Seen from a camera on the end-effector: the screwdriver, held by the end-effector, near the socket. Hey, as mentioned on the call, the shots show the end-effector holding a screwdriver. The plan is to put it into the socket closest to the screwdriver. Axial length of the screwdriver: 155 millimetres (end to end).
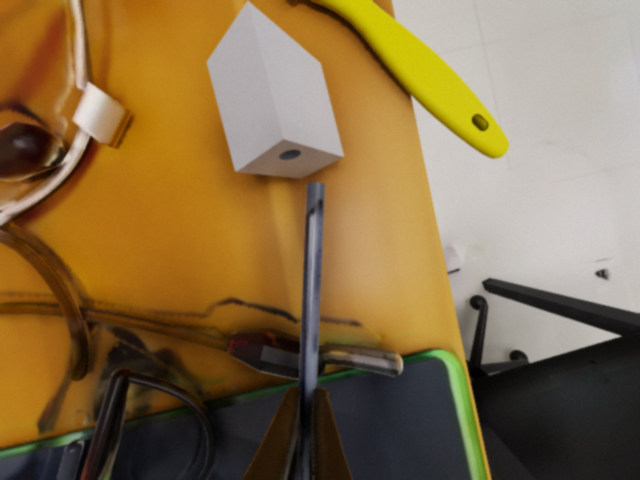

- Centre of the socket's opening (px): [290, 155]
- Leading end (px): [315, 184]
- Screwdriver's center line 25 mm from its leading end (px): [313, 250]
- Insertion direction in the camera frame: [-0.25, -0.97, -0.02]
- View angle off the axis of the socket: 68°
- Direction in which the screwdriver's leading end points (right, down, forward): [0.04, -1.00, -0.02]
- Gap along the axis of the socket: 13.1 mm
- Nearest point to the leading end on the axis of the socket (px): [298, 188]
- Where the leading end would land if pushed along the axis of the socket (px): [307, 150]

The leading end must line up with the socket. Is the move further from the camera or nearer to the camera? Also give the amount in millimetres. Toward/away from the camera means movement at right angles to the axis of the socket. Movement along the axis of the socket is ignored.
0.1 mm nearer

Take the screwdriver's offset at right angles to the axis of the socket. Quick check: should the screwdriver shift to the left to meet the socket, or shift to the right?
It should shift to the left.

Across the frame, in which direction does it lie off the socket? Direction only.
right

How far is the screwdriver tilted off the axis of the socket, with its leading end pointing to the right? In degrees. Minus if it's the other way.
+17
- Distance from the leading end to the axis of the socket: 6.7 mm
